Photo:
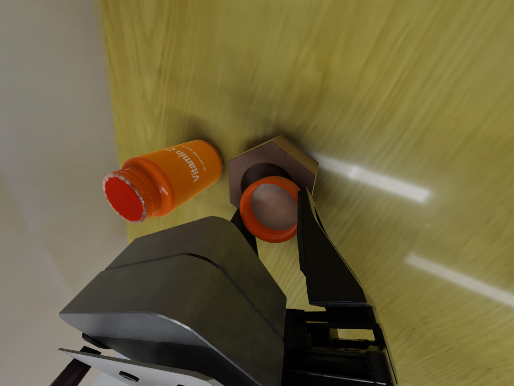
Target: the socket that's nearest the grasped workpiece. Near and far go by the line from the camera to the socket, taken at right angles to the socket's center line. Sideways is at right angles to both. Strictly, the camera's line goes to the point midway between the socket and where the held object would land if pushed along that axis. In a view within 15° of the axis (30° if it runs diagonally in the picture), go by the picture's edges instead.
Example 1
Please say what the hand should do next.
Swing the grasped workpiece's rear end 6° right and 9° away from the camera, pivoting on its leading end. Move the grasped workpiece 13 mm left and 2 mm toward the camera. Then guide it straight in.
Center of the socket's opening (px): (267, 191)
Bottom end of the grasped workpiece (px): (276, 205)
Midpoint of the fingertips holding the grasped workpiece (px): (272, 202)
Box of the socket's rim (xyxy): [240, 162, 296, 216]
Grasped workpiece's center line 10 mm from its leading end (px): (272, 208)
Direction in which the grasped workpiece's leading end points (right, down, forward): [0.37, -0.24, 0.90]
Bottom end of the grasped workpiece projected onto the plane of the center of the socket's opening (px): (278, 201)
